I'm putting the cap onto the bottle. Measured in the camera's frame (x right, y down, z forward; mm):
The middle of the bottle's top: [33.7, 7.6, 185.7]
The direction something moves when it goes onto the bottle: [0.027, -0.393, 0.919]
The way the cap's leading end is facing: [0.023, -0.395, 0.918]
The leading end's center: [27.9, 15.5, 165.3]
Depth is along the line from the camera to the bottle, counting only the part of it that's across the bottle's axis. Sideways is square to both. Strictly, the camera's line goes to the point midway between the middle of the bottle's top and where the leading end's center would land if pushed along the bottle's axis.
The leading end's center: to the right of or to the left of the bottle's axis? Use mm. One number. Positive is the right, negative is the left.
-5

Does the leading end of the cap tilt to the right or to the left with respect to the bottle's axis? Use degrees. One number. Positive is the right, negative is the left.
0

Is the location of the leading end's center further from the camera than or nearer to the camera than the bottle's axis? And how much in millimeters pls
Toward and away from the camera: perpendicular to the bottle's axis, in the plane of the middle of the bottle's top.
2 mm nearer
